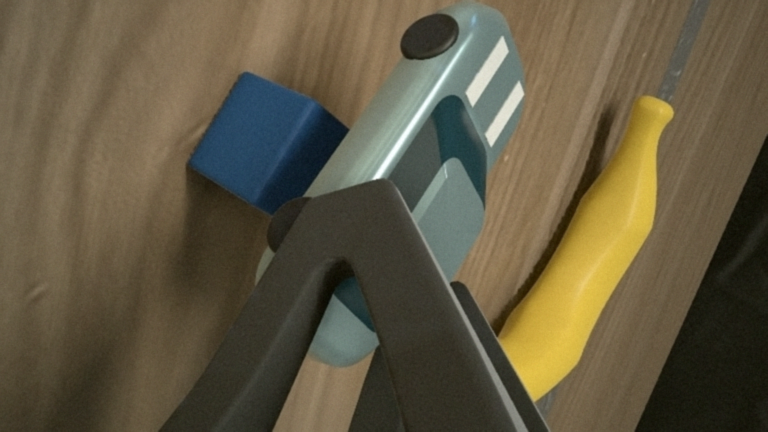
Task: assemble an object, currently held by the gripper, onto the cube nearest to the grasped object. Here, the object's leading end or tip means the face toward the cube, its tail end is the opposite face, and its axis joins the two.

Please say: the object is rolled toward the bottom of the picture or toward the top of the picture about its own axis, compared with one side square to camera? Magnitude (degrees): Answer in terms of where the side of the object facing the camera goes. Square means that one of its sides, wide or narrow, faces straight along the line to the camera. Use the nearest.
25° up
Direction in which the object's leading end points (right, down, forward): [-0.75, -0.28, 0.60]
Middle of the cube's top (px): x=318, y=176
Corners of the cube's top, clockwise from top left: x=314, y=96, x=378, y=150, x=322, y=245, x=248, y=206
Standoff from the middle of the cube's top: 19.5 mm
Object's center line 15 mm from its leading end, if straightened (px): x=437, y=199
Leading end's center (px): x=378, y=171
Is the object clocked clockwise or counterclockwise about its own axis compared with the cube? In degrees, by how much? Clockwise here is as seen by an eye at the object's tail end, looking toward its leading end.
12° clockwise
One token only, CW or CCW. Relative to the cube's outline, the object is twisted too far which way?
CW
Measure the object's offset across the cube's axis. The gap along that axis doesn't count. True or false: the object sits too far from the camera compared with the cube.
False
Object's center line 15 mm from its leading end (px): x=441, y=190
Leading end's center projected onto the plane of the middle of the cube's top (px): x=313, y=140
